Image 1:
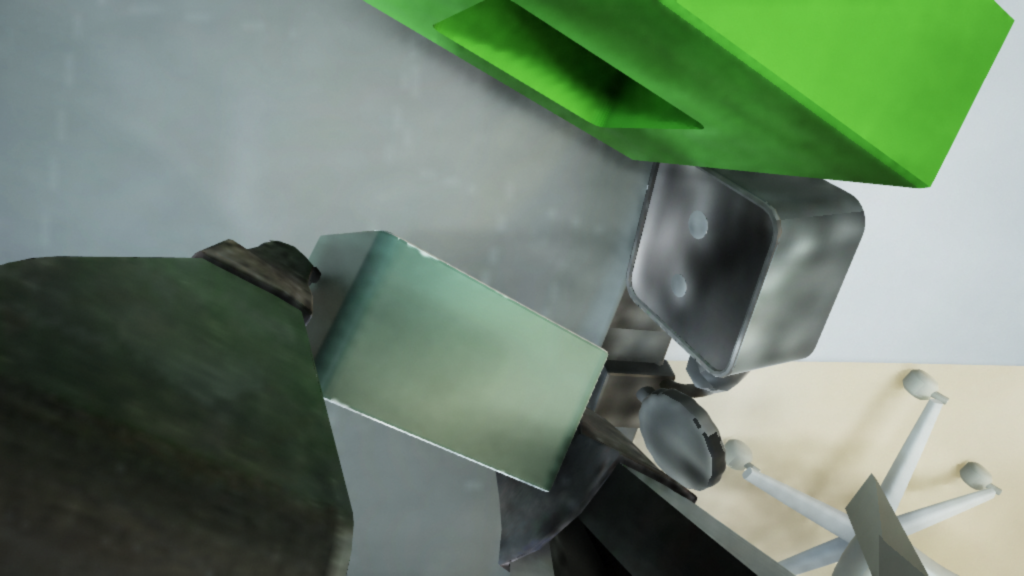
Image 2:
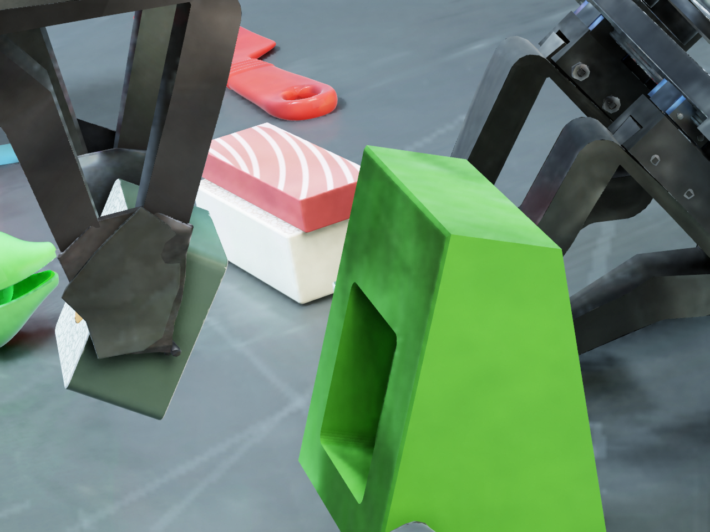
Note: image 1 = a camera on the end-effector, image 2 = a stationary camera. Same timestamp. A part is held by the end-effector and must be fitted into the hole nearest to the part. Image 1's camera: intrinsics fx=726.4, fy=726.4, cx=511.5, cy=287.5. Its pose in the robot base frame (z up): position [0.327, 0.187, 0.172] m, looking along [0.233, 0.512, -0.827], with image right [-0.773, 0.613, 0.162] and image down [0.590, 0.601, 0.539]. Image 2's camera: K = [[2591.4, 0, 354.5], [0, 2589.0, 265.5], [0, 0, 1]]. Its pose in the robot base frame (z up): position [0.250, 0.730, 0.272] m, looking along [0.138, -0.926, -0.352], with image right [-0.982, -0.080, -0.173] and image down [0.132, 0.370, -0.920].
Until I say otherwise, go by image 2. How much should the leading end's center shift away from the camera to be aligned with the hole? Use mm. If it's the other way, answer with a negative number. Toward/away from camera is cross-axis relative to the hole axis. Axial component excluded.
-0.5
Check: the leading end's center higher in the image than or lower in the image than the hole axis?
Higher
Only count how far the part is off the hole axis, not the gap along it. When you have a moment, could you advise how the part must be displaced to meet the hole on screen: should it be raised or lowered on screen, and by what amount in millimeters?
Lowered, 11.8 mm
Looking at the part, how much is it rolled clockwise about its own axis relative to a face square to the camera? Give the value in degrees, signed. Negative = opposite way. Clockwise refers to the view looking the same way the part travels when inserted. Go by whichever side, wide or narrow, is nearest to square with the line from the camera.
16
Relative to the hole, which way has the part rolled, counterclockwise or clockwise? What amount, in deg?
Clockwise, 2°
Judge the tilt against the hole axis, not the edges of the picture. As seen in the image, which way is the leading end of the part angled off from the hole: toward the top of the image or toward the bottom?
bottom
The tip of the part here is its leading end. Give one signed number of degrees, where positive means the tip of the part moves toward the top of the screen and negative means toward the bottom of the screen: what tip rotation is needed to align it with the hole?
12
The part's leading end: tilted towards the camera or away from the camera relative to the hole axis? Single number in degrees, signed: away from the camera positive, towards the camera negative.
0
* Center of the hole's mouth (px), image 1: (558, 74)
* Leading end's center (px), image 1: (456, 289)
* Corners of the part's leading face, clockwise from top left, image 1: (318, 233), (386, 226), (616, 354), (500, 328)
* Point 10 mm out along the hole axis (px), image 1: (532, 129)
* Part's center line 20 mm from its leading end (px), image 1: (398, 411)
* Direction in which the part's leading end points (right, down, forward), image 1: [0.41, -0.90, 0.16]
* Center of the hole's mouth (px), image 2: (356, 390)
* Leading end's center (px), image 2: (186, 314)
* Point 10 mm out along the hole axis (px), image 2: (311, 385)
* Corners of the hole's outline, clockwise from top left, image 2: (353, 279), (398, 336), (361, 507), (318, 440)
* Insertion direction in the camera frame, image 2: [0.95, 0.12, 0.29]
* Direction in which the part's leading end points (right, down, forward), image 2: [0.91, 0.33, 0.27]
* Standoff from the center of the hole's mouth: 38.6 mm
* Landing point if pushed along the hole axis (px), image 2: (362, 335)
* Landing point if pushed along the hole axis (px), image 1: (567, 56)
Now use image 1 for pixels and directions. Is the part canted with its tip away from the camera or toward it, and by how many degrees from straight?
Tip away from the camera, 12°
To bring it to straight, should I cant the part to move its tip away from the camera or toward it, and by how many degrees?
Tip toward the camera, 12°
